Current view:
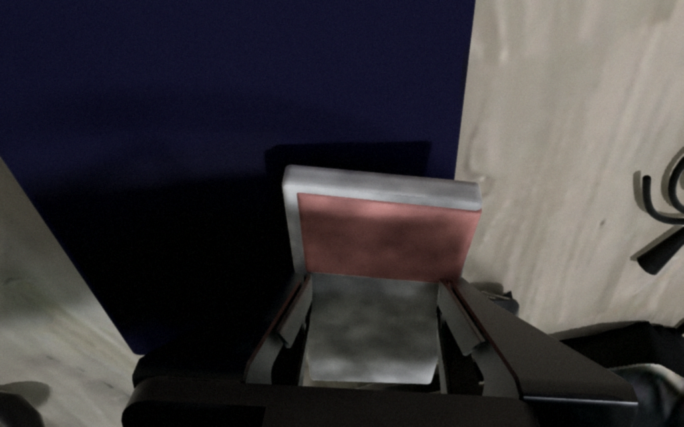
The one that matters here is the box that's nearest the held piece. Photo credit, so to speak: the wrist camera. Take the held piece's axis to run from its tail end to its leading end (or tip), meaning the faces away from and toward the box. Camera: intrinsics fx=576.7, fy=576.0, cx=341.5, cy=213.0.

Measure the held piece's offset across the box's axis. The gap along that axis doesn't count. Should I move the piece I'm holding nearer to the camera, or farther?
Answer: I should move it nearer.
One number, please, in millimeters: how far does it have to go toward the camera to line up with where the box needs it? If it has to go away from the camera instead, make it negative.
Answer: +18.4 mm
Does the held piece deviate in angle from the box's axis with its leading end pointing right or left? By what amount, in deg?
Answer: right, 15 deg
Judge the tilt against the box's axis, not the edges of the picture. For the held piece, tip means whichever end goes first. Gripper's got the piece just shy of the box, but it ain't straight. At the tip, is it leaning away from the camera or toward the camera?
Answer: Away
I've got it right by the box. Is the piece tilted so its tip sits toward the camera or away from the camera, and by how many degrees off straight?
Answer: Tip away from the camera, 7°
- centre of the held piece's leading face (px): (380, 282)
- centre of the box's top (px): (272, 216)
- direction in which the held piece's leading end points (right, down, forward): [0.07, -0.71, 0.70]
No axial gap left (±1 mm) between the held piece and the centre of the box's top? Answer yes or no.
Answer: no
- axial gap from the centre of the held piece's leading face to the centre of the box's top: 21.4 mm
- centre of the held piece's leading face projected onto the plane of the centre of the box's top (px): (364, 230)
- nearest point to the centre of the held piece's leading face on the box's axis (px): (282, 272)
